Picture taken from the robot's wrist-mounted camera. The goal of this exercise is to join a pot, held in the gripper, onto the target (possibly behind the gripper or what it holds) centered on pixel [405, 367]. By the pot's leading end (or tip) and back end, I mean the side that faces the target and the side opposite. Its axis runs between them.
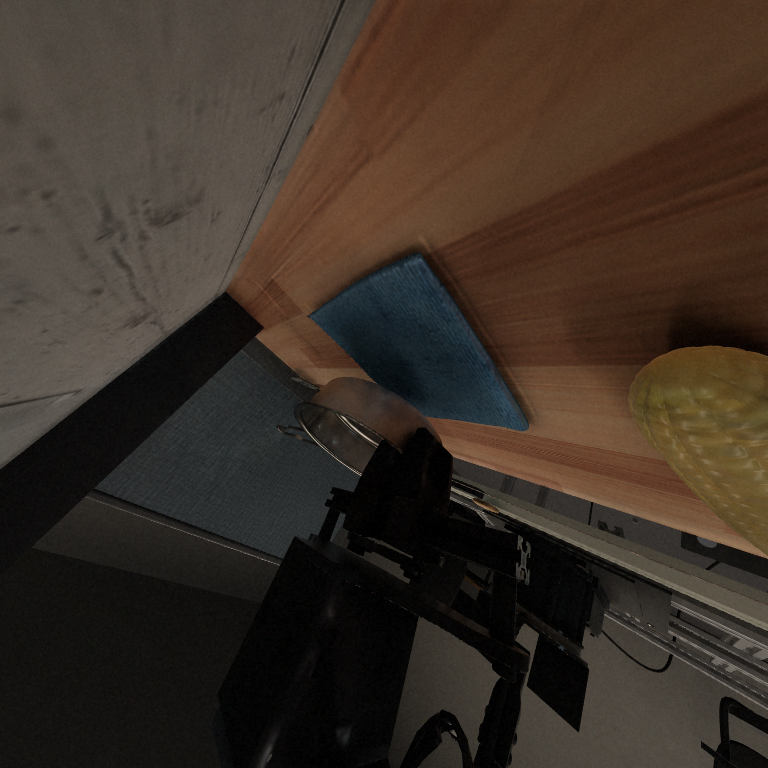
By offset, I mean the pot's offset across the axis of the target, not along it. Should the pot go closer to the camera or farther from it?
Closer
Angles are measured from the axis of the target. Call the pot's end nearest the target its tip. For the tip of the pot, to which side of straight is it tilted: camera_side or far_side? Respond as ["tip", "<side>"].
["tip", "far_side"]
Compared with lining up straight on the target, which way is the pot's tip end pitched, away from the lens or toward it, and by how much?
Away from the lens, 9°
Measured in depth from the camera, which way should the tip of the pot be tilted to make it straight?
Toward the camera
